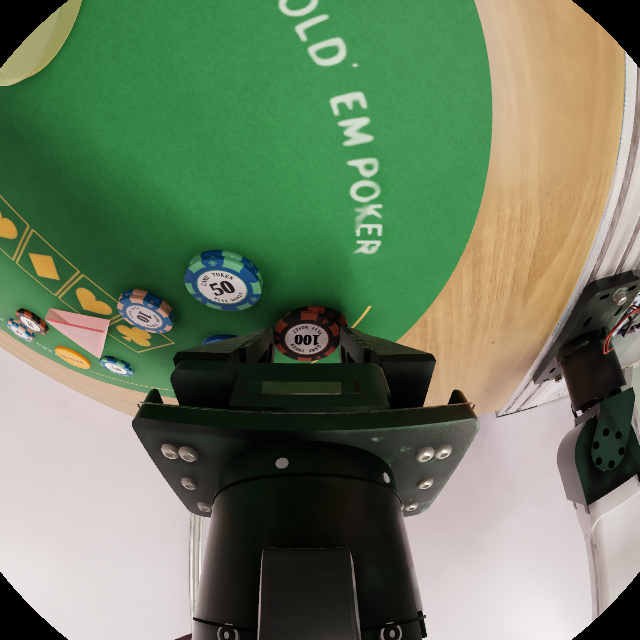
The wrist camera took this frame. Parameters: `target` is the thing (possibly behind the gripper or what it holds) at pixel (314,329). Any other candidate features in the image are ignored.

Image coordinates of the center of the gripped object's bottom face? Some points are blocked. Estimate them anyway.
(306, 336)

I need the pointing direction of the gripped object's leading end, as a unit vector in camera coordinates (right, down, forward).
[-0.03, -0.66, 0.75]

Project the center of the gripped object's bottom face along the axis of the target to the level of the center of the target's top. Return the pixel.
(307, 328)

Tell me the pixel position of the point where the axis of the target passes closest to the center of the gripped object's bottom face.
(314, 336)

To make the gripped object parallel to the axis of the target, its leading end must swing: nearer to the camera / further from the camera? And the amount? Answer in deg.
15 degrees nearer

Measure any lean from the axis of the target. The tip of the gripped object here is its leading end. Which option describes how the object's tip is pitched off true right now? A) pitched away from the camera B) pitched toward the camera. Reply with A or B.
A

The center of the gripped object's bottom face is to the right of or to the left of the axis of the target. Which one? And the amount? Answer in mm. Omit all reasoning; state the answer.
4.7 mm left

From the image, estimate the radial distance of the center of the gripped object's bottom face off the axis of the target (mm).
4.7
